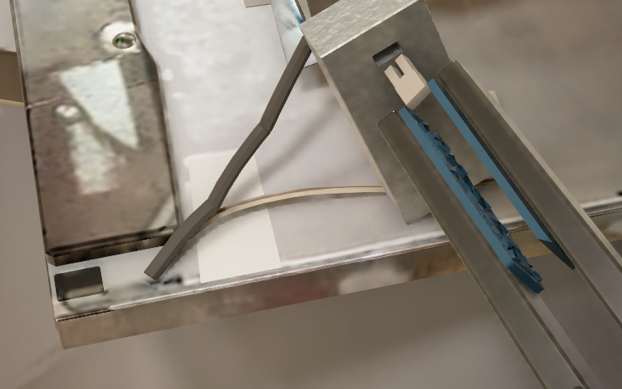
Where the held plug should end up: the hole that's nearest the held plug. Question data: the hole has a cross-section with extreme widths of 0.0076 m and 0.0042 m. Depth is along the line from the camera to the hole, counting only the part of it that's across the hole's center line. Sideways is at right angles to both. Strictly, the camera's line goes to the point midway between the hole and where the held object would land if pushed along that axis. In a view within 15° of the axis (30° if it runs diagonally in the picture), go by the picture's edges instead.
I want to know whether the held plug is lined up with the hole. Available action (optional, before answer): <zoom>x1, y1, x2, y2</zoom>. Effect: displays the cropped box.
<zoom>340, 30, 440, 130</zoom>
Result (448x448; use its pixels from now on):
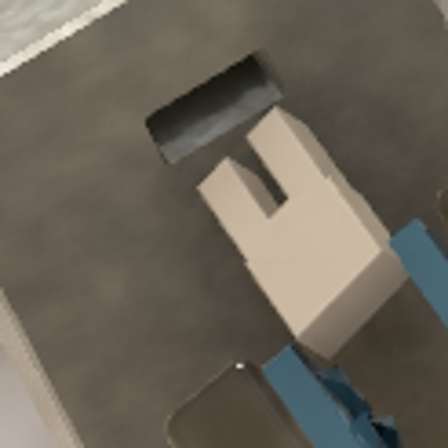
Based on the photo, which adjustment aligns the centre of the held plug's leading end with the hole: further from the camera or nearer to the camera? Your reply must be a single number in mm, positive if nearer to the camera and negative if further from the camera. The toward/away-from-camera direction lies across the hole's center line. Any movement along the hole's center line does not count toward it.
2.6
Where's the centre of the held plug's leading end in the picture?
(251, 157)
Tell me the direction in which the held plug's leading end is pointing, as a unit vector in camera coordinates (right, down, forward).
[-0.38, -0.64, 0.67]
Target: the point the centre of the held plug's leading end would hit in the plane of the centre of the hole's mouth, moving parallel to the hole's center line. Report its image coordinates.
(234, 133)
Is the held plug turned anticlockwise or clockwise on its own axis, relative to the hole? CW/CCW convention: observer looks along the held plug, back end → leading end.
Anticlockwise
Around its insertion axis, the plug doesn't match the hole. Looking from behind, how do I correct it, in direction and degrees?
Clockwise by 22.4°
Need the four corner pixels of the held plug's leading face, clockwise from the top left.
(273, 103), (309, 127), (230, 210), (193, 186)
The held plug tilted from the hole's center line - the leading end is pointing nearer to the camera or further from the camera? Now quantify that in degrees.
Further, 1.0 degrees
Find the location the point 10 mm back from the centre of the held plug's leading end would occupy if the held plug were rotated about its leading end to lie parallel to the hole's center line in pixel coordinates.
(333, 271)
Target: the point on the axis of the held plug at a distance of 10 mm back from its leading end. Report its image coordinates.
(331, 269)
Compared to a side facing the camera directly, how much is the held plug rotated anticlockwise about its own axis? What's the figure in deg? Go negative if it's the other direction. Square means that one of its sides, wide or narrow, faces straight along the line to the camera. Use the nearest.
15.5
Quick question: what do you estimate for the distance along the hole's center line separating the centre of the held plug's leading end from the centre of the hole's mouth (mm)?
2.1 mm
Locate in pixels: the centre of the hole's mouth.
(215, 106)
